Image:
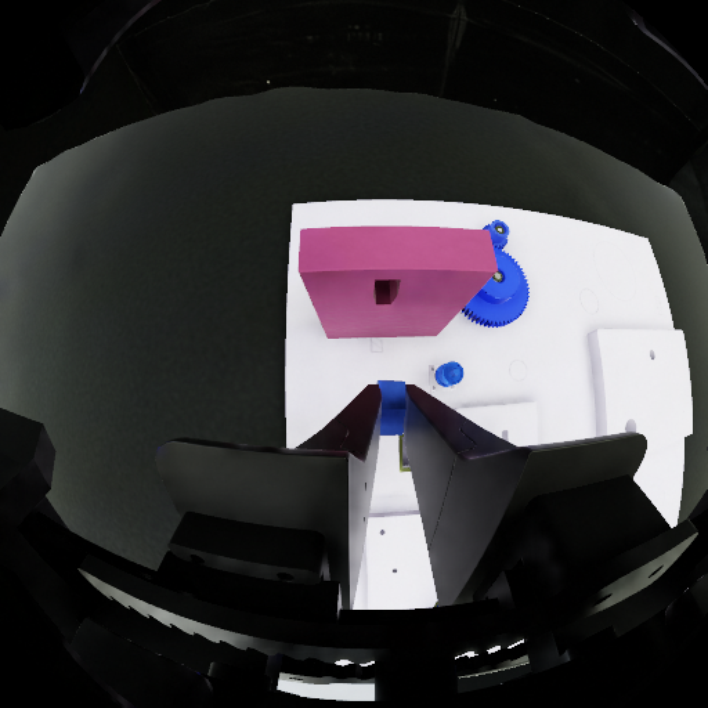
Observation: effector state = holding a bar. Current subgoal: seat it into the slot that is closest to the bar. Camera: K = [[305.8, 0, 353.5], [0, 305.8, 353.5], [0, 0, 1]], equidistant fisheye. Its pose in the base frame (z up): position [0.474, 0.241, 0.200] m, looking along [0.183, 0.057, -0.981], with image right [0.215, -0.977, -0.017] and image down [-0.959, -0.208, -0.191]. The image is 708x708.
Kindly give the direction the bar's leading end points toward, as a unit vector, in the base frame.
[0.95, 0.19, -0.27]
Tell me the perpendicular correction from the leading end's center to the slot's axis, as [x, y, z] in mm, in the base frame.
[0.1, -0.2, 0.1]
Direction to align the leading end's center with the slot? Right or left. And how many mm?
0.2 mm right
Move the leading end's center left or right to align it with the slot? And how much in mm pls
0.2 mm right
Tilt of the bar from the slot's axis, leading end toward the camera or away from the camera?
away
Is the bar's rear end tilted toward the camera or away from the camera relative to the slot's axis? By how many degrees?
16 degrees toward
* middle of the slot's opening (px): [385, 293]
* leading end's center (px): [389, 379]
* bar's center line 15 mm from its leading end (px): [389, 416]
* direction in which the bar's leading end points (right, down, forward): [0.02, -0.90, 0.44]
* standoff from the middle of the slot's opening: 35.1 mm
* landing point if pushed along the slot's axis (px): [385, 293]
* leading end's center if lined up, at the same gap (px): [389, 378]
